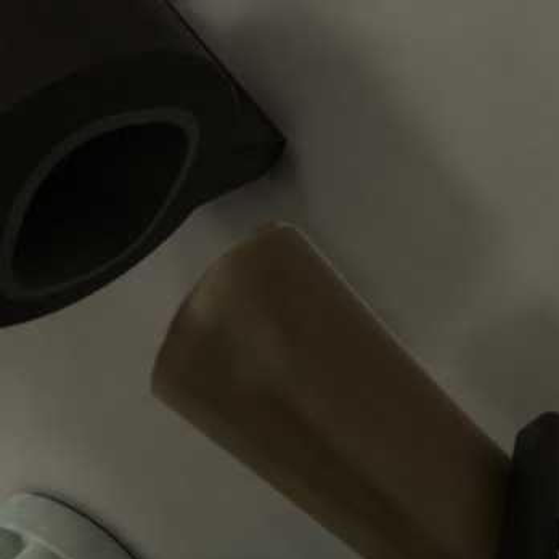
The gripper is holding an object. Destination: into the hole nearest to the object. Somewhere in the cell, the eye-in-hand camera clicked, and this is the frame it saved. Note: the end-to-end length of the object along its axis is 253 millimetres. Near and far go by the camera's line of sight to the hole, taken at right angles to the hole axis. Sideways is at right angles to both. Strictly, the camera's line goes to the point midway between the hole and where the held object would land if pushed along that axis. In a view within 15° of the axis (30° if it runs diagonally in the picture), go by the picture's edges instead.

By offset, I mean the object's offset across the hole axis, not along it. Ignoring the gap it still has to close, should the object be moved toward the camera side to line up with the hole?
No

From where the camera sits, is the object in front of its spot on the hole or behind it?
in front

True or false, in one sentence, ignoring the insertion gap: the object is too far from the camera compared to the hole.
False, it is not too far from the camera.

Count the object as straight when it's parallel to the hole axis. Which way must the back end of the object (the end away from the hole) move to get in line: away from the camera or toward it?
Away from the camera

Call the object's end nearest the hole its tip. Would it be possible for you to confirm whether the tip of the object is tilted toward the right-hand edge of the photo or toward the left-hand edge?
It is tilted toward the left-hand edge.

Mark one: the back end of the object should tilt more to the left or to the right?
left

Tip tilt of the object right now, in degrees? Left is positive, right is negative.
+4°
